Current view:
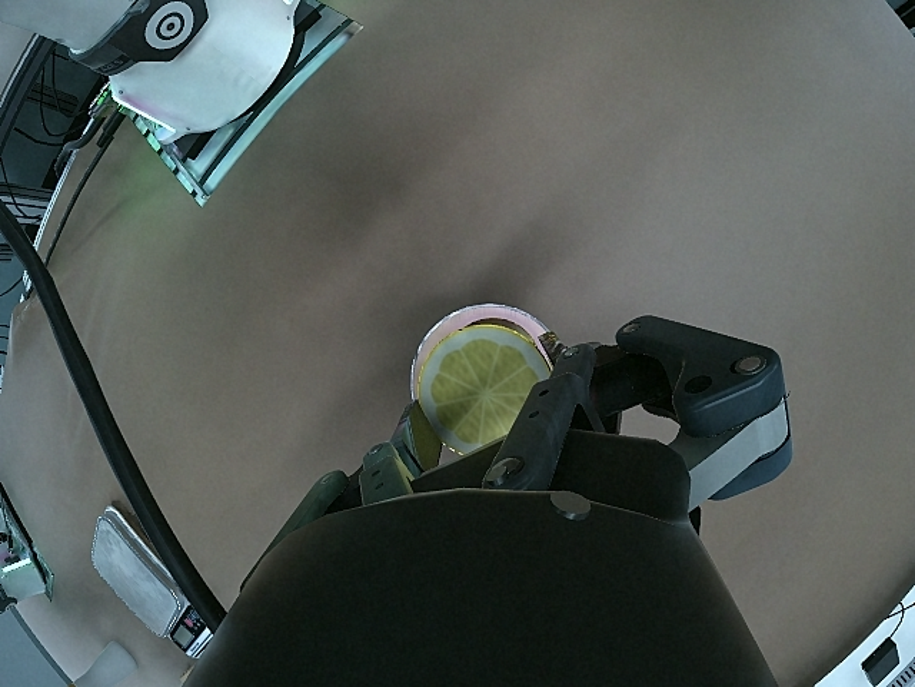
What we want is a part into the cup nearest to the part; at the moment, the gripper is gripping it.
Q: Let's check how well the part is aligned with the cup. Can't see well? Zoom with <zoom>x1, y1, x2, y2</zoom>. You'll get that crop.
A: <zoom>310, 220, 620, 530</zoom>
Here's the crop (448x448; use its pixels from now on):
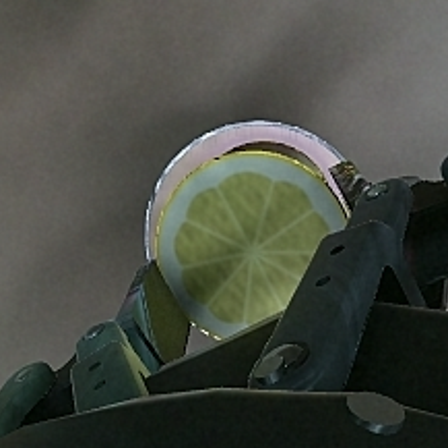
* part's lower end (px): (253, 249)
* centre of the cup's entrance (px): (258, 238)
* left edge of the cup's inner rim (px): (148, 236)
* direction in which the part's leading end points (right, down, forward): [0.17, -0.09, 0.98]
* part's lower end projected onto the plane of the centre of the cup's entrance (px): (256, 238)
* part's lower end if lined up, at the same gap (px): (256, 250)
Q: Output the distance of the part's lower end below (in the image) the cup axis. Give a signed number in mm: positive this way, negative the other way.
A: 0
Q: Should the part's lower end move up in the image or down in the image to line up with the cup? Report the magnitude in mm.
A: 0 mm
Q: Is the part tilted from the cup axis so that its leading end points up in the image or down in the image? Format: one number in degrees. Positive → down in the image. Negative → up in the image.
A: 1
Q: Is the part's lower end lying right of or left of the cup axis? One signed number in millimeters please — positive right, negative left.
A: -1
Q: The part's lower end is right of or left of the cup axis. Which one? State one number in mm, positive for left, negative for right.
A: 1
